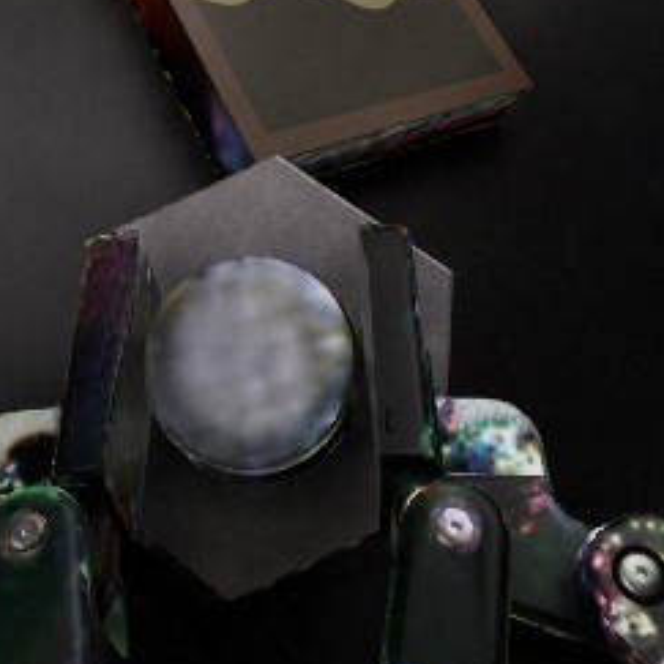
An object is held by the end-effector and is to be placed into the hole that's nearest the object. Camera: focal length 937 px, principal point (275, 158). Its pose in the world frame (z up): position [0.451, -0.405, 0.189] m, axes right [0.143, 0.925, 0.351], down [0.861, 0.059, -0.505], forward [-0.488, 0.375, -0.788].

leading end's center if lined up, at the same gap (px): (251, 363)
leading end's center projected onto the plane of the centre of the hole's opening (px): (260, 377)
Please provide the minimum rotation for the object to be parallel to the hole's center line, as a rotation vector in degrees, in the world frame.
[2, 3, 1]
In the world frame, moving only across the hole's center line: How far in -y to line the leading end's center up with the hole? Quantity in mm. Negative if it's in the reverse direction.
0.8
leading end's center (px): (258, 375)
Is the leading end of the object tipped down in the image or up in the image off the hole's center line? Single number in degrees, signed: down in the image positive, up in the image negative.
4
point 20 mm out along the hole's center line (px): (235, 353)
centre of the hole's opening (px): (253, 364)
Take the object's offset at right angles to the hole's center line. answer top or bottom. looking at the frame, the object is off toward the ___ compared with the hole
bottom
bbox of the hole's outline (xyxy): [147, 256, 362, 480]
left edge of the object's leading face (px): (156, 376)
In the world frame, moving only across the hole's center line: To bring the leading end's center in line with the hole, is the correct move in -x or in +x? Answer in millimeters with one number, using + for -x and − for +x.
2.0
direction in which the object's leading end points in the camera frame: [0.07, 0.35, 0.93]
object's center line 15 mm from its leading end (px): (248, 361)
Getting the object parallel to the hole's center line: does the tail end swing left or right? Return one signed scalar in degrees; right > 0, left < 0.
-2
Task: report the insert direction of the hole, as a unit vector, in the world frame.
[-0.20, 0.47, -0.86]
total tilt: 4°
